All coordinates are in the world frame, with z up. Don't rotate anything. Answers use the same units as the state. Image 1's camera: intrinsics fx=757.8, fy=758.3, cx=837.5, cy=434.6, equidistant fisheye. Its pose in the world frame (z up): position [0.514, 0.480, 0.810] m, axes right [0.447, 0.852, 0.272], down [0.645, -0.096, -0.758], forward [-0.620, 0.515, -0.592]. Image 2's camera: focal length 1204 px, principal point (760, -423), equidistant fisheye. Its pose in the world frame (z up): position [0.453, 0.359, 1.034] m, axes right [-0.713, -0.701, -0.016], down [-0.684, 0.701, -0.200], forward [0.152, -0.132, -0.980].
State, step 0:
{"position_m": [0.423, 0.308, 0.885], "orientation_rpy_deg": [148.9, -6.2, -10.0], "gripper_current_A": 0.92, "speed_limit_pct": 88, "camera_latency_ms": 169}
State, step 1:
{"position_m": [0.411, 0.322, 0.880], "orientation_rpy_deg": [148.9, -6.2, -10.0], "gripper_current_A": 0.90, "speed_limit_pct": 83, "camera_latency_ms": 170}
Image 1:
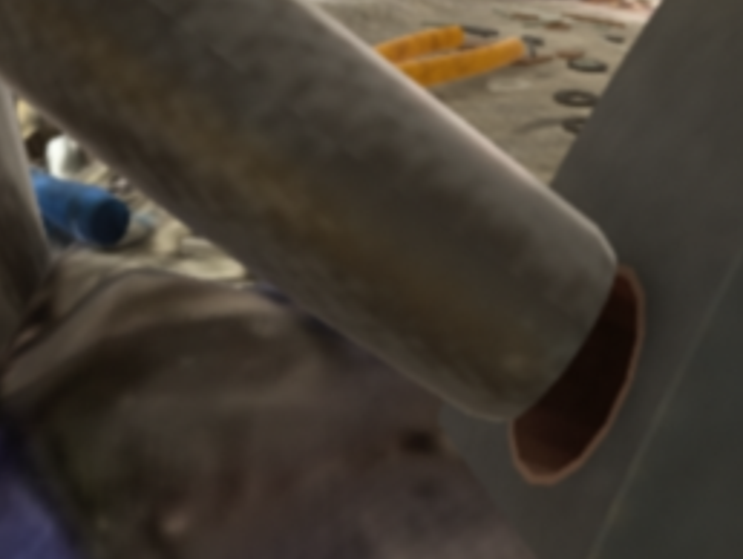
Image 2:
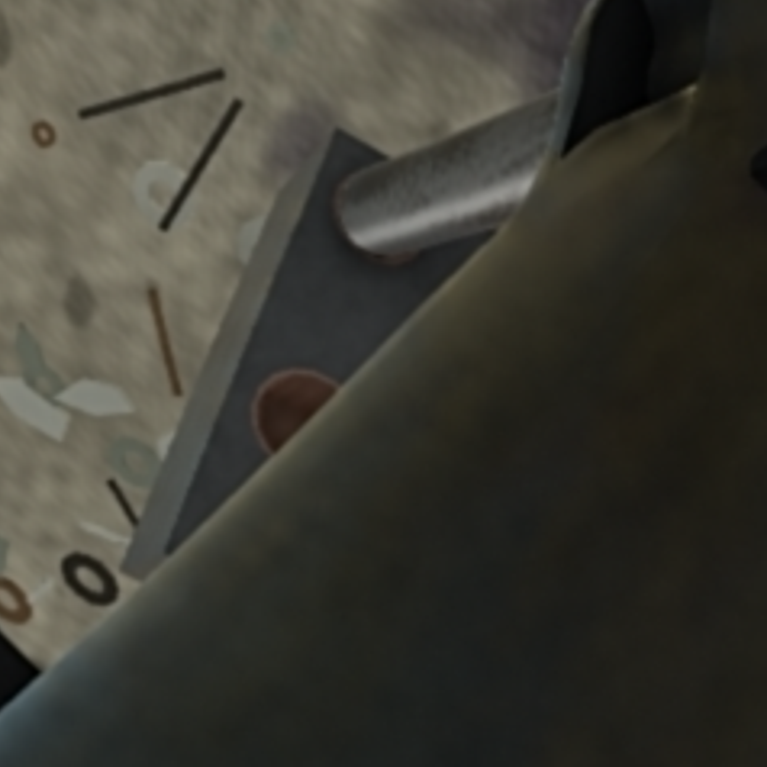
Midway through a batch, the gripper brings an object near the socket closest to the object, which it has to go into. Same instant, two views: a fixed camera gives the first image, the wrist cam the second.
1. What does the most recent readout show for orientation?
[148.9, -6.2, -10.0]
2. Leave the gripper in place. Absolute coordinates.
[0.411, 0.322, 0.880]
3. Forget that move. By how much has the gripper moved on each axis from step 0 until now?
[-0.012, 0.014, -0.005]
